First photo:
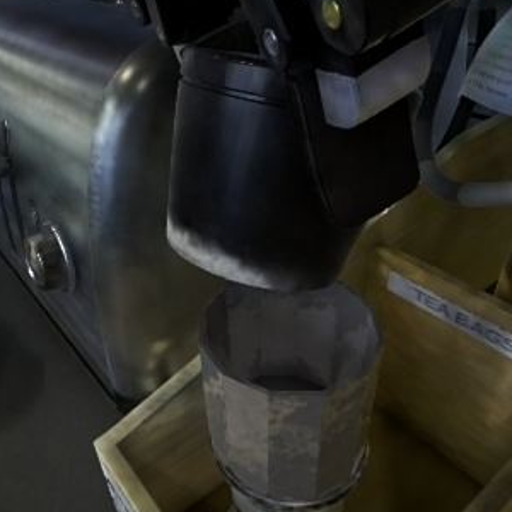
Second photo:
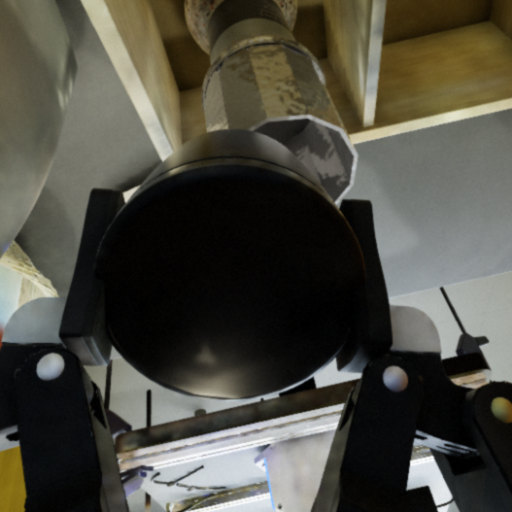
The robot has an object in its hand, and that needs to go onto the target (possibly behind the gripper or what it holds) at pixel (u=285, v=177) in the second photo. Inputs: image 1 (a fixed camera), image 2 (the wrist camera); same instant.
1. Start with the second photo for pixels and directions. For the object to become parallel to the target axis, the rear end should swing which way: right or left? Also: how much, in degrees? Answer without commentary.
1° right
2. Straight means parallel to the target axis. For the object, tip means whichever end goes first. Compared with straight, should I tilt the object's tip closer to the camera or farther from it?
Closer to the camera.
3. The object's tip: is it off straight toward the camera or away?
Away, by 23°.
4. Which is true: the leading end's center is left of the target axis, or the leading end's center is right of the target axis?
left
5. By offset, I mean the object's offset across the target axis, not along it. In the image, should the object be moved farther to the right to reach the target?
Yes
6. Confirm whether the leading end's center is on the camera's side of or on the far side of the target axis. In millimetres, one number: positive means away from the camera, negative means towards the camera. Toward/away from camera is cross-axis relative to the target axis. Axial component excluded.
-4
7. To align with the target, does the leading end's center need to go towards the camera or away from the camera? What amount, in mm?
4 mm away
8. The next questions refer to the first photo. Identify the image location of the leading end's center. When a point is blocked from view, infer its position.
(250, 252)
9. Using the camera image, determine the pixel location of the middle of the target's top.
(286, 323)
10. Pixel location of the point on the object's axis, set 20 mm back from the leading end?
(269, 186)
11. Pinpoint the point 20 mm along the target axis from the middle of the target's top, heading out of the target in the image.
(287, 266)
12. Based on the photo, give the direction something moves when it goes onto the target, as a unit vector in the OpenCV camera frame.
[0.14, 0.80, 0.58]
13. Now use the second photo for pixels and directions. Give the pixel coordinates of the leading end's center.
(233, 207)
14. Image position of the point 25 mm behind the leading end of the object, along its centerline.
(233, 242)
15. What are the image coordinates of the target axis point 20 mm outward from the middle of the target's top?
(297, 219)
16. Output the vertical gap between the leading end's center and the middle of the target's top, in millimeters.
13
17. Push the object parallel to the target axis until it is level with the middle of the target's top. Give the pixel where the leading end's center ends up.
(229, 181)
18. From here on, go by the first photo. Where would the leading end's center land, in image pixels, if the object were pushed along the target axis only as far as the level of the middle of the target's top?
(252, 285)
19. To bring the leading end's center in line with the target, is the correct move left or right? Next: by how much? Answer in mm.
10 mm right
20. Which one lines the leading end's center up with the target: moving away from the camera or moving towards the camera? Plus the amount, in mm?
16 mm towards
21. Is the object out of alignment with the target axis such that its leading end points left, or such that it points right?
left
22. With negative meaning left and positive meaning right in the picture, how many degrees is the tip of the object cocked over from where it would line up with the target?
-16°
